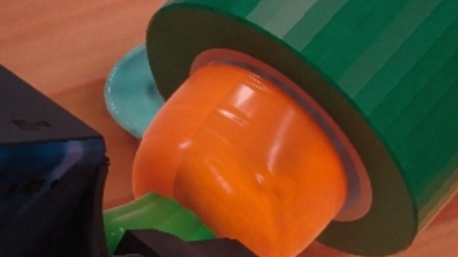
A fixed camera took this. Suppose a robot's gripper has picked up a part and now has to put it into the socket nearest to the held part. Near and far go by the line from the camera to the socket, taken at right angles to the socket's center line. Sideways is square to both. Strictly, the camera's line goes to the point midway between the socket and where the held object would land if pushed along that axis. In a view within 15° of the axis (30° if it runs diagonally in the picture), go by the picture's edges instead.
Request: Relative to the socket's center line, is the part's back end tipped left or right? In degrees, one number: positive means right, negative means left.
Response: 0
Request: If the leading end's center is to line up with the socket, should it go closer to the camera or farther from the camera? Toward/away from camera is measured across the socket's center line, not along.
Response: Farther
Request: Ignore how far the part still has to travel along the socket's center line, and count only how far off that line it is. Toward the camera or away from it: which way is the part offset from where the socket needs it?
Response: Toward
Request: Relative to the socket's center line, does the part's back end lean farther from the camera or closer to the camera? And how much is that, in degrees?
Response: 3 deg closer
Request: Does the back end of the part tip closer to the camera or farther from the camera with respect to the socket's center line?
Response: Closer
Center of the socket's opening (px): (278, 134)
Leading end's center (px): (267, 136)
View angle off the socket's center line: 66 deg
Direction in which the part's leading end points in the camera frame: [0.59, -0.66, 0.46]
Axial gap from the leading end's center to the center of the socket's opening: 3.1 mm
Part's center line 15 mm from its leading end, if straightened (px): (217, 192)
